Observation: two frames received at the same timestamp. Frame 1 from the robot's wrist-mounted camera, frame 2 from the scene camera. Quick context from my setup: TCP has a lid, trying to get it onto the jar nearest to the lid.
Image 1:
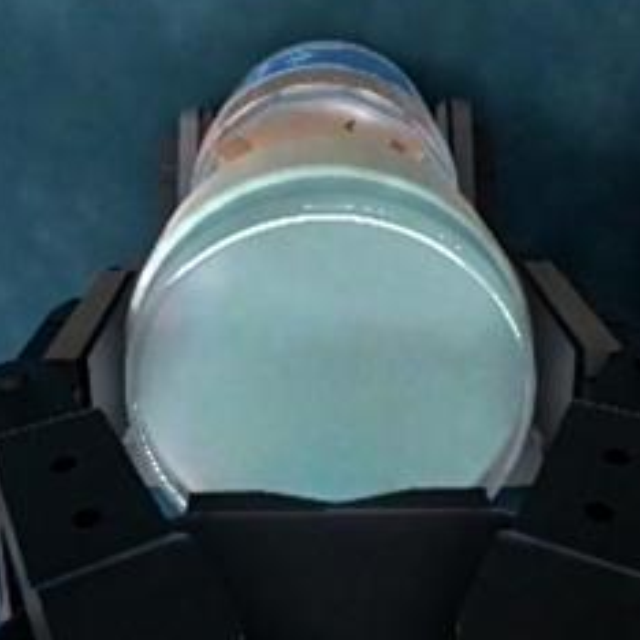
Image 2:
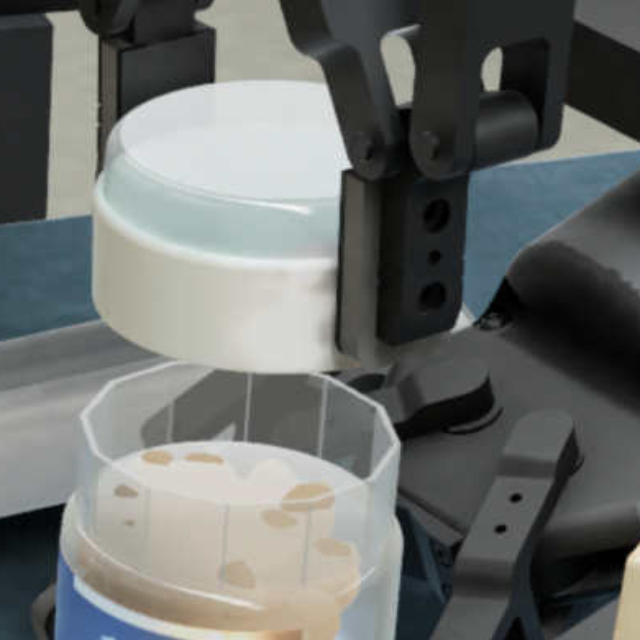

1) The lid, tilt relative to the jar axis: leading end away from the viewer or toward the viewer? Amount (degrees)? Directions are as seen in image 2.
1° toward
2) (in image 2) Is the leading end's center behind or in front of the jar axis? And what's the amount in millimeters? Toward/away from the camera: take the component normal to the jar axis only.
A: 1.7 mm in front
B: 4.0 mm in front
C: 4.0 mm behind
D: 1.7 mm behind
C
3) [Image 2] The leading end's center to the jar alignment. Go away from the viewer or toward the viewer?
Toward
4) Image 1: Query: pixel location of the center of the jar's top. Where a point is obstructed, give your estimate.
(323, 232)
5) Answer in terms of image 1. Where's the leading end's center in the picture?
(324, 309)
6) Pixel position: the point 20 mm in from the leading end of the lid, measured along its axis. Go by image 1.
(327, 360)
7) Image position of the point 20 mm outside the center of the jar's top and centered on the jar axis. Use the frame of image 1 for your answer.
(322, 267)
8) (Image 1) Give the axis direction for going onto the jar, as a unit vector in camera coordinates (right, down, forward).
[0.04, -0.23, 0.97]
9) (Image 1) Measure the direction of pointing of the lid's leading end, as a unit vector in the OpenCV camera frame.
[0.02, -0.21, 0.98]
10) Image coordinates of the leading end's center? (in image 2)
(272, 297)
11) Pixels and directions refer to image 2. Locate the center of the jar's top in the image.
(238, 427)
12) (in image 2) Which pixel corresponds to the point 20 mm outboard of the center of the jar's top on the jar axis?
(244, 333)
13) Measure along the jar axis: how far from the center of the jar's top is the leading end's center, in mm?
25.9 mm
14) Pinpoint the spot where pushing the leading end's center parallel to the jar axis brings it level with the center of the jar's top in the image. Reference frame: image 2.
(264, 419)
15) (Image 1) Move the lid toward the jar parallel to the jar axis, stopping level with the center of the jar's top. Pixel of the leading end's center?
(324, 258)
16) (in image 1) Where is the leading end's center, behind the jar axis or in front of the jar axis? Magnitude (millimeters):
6.3 mm behind
